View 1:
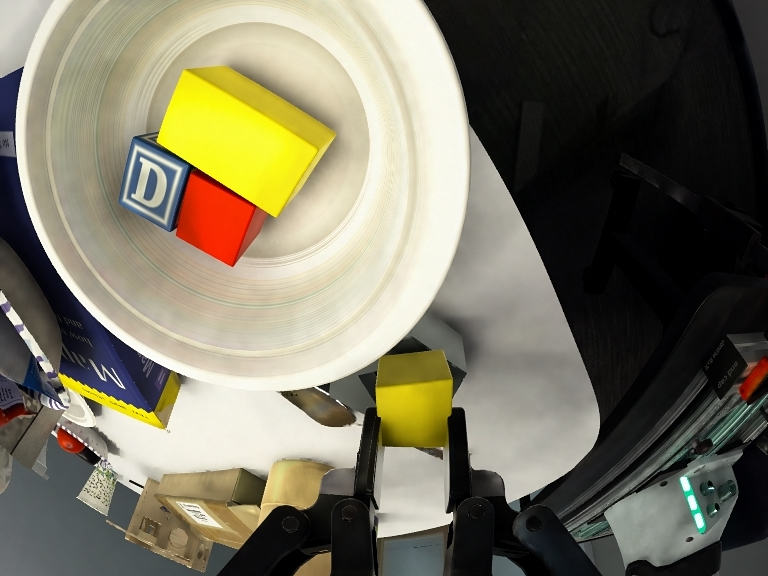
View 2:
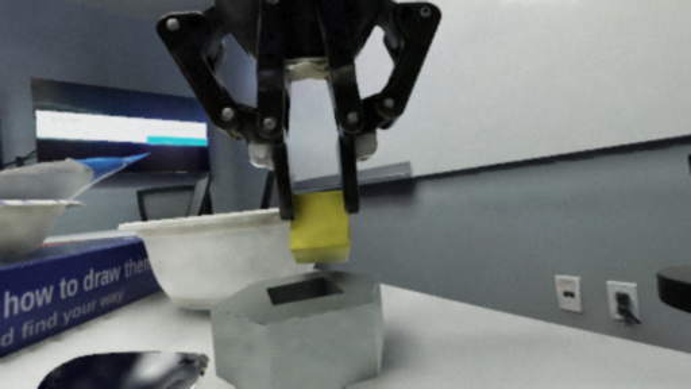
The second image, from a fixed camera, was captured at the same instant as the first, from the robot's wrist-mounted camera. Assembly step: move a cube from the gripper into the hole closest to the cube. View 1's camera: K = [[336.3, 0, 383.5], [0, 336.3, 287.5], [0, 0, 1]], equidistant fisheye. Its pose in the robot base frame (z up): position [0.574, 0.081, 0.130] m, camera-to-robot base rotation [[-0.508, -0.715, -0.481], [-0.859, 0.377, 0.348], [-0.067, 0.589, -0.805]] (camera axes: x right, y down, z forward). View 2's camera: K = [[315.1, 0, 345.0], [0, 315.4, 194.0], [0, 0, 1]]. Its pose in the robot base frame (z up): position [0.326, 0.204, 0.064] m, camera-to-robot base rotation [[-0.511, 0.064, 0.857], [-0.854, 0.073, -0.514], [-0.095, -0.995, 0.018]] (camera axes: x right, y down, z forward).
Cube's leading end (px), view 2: (321, 256)

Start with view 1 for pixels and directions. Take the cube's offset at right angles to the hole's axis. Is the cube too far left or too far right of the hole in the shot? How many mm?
Right, 8.2 mm
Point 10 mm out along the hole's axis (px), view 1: (393, 403)
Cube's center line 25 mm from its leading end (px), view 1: (414, 412)
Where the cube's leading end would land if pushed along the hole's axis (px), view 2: (323, 277)
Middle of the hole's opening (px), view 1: (394, 387)

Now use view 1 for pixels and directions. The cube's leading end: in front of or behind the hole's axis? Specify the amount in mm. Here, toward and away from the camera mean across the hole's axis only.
In front, 18.4 mm
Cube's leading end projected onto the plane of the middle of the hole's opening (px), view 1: (412, 364)

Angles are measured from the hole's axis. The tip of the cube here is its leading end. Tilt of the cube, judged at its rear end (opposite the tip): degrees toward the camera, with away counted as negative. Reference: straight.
25°

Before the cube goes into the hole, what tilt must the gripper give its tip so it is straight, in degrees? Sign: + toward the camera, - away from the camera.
+25°
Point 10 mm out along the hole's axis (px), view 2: (300, 267)
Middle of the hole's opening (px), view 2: (302, 289)
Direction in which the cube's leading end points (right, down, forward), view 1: [0.04, -0.20, 0.98]

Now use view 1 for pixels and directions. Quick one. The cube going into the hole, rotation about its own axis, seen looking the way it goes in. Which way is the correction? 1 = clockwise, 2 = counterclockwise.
2

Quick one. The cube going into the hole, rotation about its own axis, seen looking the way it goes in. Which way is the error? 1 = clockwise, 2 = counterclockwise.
1

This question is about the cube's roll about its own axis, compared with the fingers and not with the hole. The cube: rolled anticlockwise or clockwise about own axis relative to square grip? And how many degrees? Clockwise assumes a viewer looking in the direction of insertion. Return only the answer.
Anticlockwise, 1 degree
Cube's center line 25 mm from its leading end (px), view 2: (319, 210)
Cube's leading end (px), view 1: (411, 382)
